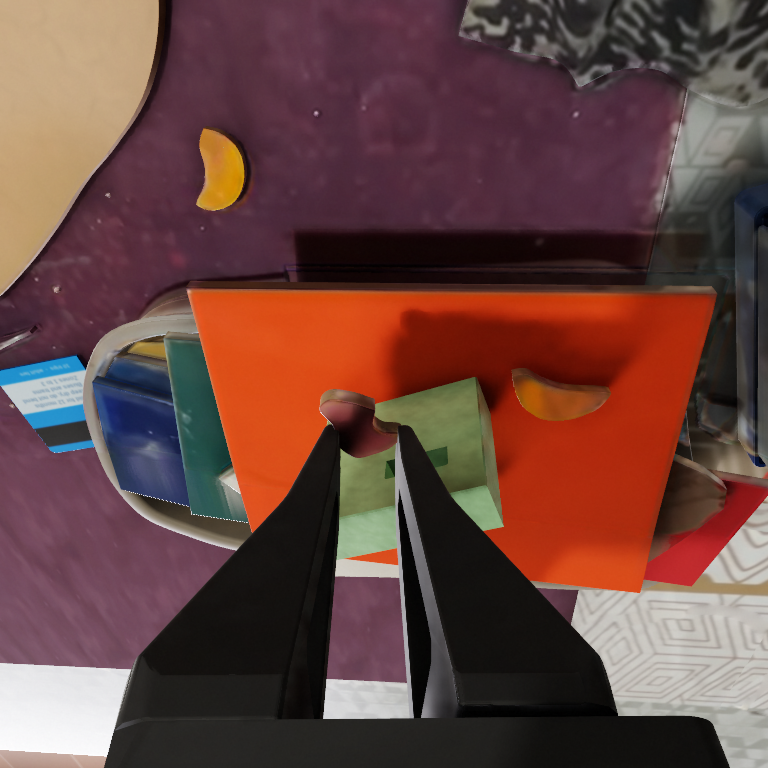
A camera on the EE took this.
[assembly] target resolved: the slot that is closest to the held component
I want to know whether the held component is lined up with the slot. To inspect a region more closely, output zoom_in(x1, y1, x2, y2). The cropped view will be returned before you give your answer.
zoom_in(270, 310, 600, 640)
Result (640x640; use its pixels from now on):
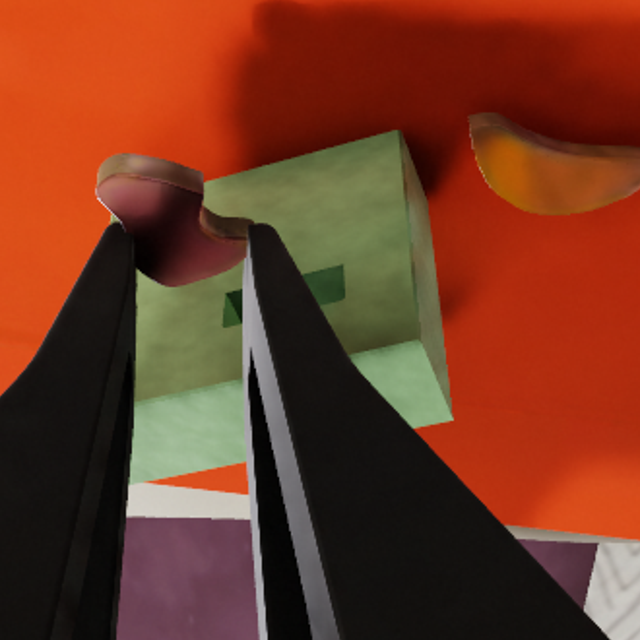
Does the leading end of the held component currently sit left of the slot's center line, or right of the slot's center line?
Left
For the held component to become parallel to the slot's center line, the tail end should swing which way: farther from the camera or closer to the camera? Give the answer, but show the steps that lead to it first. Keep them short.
If it were straight, the held component would be seen about 53° from end-on
It's seen about 47° from end-on
Its tail end leans 53 - 47 = 6° closer to the camera, so its leading end points farther from the camera
So: Farther
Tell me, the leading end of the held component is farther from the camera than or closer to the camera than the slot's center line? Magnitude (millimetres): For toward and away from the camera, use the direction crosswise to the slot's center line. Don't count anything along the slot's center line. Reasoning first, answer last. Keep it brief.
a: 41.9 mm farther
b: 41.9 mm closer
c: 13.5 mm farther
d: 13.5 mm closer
Leading end at (212, 266), slot at (283, 296)
Gap along the axis ≈ 20.8 mm
Pushed straight in, it lands at (270, 376)
Its miss has a component of 65.4 px closer to the camera
Scale that way ≈ 4.85 px/mm
Offset = 65.4 / 4.85 = 13.5 mm
So: d
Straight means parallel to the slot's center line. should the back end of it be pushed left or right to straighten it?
right
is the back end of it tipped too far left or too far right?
left
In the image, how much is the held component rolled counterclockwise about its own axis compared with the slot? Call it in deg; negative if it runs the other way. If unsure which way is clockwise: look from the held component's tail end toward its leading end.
1
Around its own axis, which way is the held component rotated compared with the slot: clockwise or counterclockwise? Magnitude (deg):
Counterclockwise, 1°
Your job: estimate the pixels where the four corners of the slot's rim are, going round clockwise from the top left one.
(224, 293), (344, 264), (345, 299), (221, 328)
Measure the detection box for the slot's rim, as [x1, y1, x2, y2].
[221, 264, 345, 328]
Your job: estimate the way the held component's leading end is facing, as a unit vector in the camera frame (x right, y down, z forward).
[0.49, 0.61, 0.63]
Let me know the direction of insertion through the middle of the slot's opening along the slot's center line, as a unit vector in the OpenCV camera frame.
[0.37, 0.76, 0.53]
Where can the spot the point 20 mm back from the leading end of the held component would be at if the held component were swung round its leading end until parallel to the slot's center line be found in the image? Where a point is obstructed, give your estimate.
(147, 143)
